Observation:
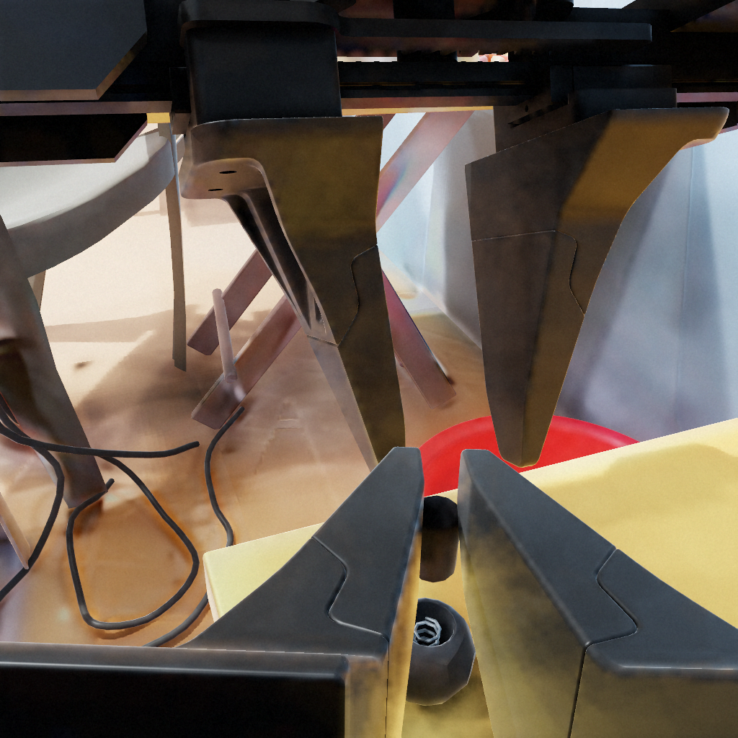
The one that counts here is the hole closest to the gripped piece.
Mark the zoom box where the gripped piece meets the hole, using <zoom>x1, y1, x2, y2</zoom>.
<zoom>340, 460, 560, 680</zoom>
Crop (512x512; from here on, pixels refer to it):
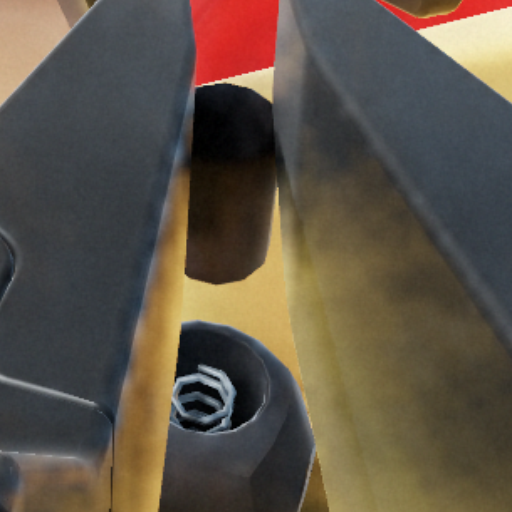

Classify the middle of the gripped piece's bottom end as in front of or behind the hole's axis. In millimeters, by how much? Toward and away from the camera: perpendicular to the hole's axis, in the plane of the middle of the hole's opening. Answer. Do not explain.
behind, 0.4 mm

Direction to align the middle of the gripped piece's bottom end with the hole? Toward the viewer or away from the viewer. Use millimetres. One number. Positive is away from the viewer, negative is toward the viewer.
-0.4

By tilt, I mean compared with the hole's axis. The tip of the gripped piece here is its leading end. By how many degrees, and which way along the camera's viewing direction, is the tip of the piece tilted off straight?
4° away from the camera

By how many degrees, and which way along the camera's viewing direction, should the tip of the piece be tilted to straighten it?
4° toward the camera

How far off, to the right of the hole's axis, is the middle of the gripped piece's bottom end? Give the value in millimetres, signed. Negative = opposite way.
-0.3

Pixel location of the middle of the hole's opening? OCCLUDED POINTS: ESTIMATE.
(205,379)

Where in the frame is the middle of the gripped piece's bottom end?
(214,244)

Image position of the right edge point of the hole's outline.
(266,388)

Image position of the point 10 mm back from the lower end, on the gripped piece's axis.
(224,146)

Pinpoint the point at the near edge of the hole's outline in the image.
(199,430)

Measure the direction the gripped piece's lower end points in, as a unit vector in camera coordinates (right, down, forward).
[-0.01, 0.82, 0.57]

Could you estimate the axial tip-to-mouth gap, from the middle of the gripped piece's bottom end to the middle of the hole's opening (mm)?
13.7 mm

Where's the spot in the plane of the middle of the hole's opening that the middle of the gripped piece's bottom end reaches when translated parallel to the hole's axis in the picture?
(201,373)
